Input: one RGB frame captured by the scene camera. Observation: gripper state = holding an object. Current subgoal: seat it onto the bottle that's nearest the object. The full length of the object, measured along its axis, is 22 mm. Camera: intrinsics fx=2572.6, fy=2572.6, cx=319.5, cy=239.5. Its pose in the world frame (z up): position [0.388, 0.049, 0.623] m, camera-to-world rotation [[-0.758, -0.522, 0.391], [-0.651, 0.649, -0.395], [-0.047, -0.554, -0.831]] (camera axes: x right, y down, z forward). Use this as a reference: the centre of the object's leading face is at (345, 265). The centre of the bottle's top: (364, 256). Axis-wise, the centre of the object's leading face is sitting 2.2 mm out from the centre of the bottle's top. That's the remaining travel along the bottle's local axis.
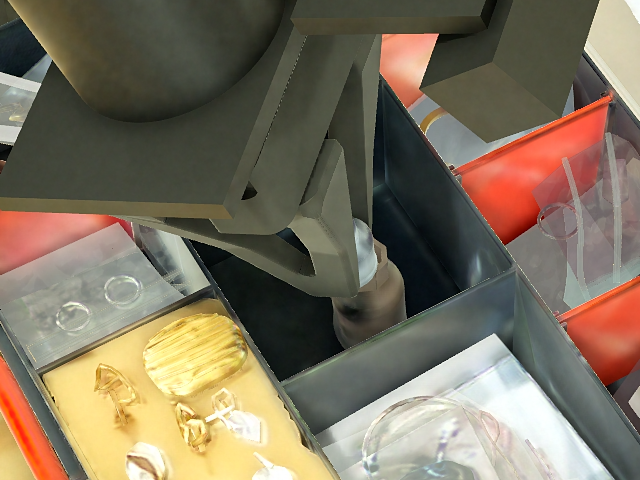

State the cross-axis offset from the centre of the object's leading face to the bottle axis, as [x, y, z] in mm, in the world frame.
[-1.0, -6.6, 0.0]

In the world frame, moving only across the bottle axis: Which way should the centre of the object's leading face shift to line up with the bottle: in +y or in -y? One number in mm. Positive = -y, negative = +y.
+6.6

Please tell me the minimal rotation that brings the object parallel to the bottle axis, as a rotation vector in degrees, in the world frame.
[1, 0, 0]

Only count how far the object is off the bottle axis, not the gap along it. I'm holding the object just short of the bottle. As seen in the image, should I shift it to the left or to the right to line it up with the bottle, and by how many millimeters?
To the right, 5.3 mm

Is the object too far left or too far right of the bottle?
left

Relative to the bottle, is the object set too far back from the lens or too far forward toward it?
Too far forward toward the lens, 4.1 mm.

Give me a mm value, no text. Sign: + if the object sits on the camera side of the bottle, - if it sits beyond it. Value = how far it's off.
4.1
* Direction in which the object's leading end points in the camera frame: [0.05, 0.54, 0.84]
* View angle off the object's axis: 32°
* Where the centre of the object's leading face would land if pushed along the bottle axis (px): (346, 270)
